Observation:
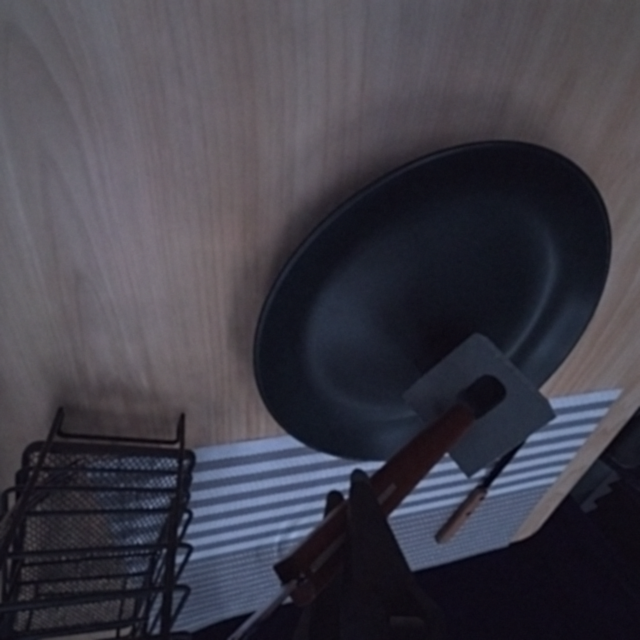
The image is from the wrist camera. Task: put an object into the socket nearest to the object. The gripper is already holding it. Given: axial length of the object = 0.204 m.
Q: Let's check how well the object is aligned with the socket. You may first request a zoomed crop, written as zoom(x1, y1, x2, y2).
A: zoom(370, 310, 570, 510)
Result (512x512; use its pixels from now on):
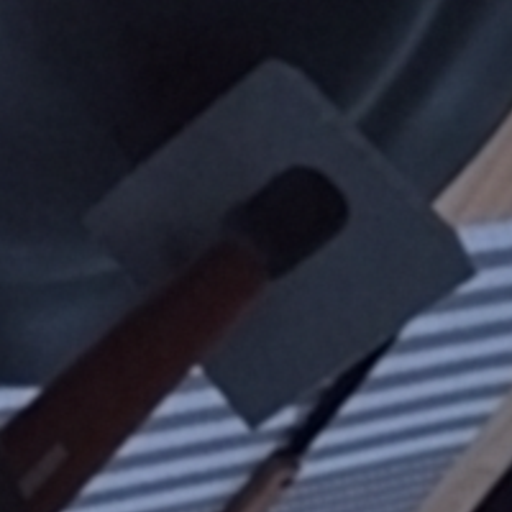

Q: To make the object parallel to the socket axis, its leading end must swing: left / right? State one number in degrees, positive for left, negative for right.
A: +14.7

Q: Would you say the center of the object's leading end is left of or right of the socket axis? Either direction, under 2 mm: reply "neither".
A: left

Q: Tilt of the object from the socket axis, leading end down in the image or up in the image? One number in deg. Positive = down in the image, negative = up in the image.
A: -16.1

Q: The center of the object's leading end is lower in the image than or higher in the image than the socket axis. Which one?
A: lower

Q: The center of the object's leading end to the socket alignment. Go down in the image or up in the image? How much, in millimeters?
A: up, 10 mm
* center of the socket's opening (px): (284, 219)
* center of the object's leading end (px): (222, 277)
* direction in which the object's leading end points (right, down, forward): [0.66, -0.21, 0.72]
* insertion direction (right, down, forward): [0.48, 0.08, 0.88]
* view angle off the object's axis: 34.6 degrees

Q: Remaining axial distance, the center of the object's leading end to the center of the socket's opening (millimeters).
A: Unclear from nearly end-on: roughly 0 to 14 mm. A look from the side would help.
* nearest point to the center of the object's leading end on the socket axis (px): (282, 221)
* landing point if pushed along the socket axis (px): (225, 274)
